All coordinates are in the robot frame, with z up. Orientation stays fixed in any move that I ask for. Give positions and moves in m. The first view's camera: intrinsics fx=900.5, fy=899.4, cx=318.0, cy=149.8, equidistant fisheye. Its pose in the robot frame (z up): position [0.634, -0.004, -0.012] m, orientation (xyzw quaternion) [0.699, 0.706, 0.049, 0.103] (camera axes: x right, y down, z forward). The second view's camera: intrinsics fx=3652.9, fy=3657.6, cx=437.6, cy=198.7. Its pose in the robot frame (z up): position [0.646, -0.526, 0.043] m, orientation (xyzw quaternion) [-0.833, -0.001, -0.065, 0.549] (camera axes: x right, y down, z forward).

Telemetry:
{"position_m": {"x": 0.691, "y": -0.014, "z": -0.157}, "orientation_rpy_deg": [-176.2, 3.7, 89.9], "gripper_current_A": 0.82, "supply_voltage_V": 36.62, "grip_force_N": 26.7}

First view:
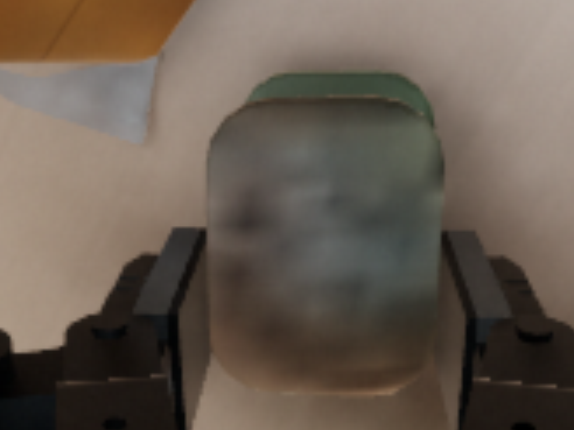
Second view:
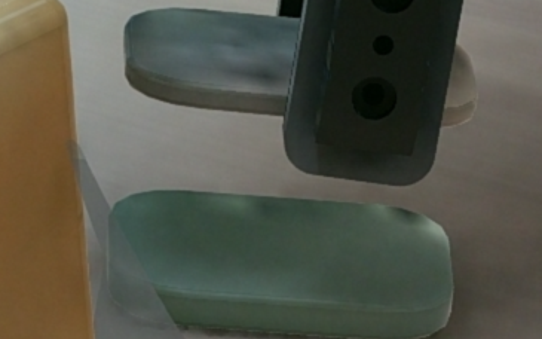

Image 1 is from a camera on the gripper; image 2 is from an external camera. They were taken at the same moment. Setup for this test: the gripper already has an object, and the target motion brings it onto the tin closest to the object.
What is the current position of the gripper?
{"x": 0.691, "y": -0.014, "z": -0.157}
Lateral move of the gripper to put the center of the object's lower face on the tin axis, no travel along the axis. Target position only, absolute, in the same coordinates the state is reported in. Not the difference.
{"x": 0.691, "y": -0.014, "z": -0.157}
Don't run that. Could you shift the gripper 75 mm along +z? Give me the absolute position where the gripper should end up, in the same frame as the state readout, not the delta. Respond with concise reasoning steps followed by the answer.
Now at {"x": 0.691, "y": -0.014, "z": -0.157}
Move by {"x": 0.000, "y": 0.000, "z": 0.075}
x: 0.691 + 0.000 = 0.691
y: -0.014 + 0.000 = -0.014
z: -0.157 + 0.075 = -0.082
Answer: {"x": 0.691, "y": -0.014, "z": -0.082}
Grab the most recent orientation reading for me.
[-176.2, 3.7, 89.9]
